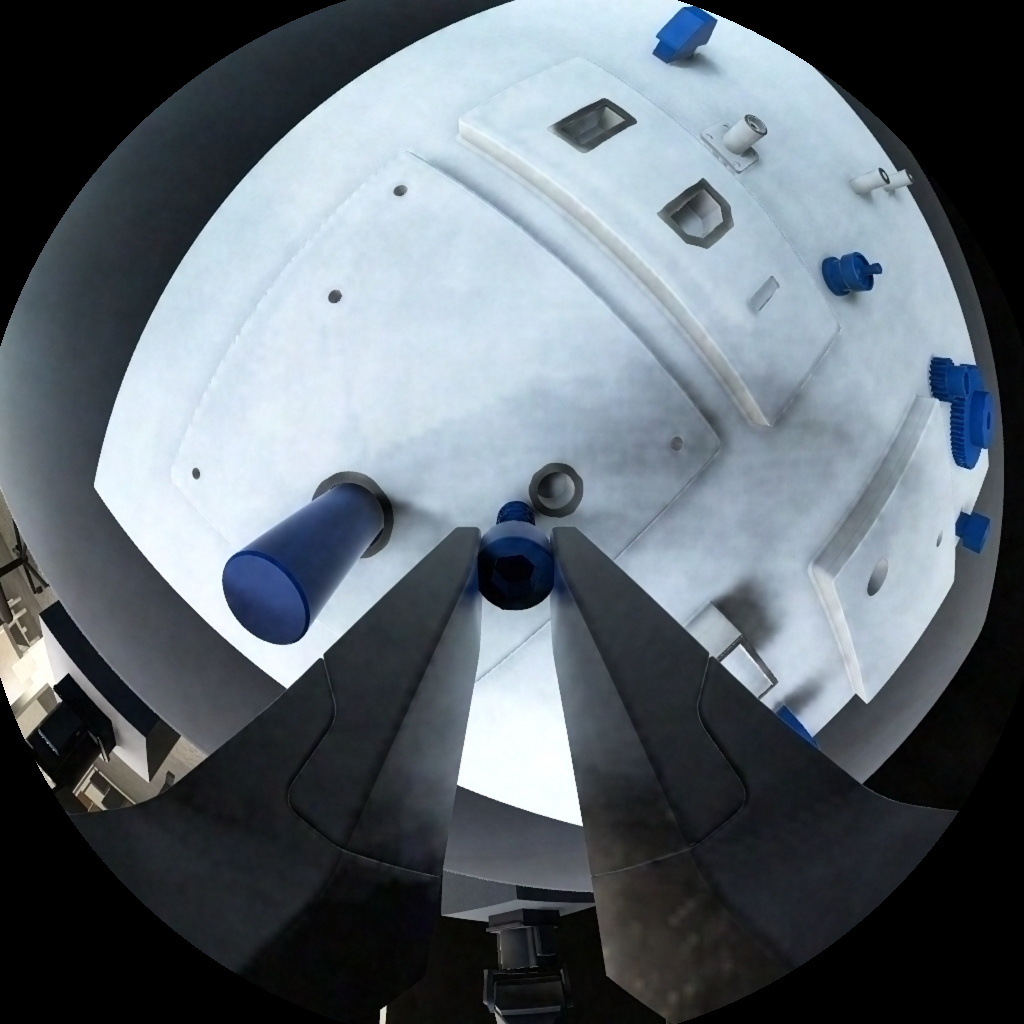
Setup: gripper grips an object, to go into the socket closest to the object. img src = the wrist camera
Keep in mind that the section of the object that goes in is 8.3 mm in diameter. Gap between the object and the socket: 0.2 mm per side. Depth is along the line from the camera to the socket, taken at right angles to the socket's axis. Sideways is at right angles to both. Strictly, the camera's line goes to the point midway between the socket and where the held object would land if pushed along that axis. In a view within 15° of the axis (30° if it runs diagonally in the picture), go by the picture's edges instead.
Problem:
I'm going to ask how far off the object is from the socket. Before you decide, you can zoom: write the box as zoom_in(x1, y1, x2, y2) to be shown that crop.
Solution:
zoom_in(430, 420, 610, 600)
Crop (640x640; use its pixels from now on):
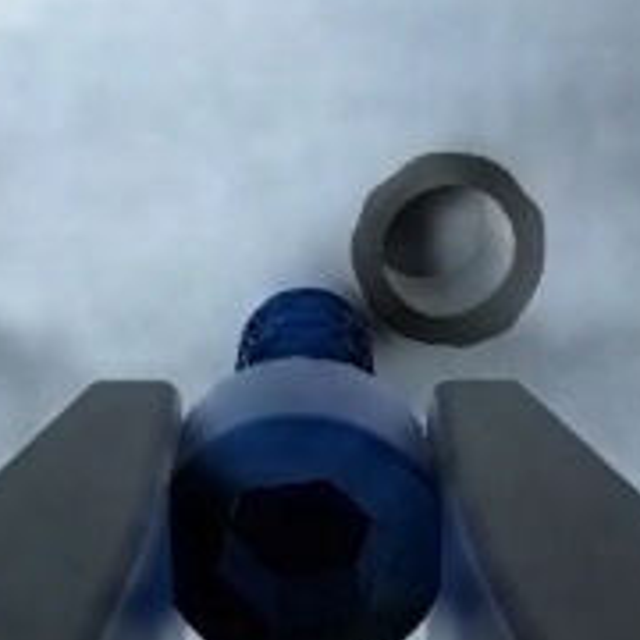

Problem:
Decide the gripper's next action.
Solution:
Swing the object's back end 4.0 deg to the right, pivoting on its leading end. Move the object 10.9 mm to the right and 1.2 mm toward the viewer. Then guide it straight in.

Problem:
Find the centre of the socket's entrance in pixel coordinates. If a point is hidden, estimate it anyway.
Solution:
[450, 252]

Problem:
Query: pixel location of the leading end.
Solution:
[305, 348]

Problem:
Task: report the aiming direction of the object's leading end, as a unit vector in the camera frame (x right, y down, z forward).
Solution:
[0.01, -0.30, 0.95]

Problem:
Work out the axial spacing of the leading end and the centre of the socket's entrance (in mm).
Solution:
2.2 mm

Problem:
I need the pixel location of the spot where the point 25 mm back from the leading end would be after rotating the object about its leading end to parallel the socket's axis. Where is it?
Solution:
[345, 519]

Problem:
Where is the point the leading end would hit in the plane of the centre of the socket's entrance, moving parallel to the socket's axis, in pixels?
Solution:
[303, 337]
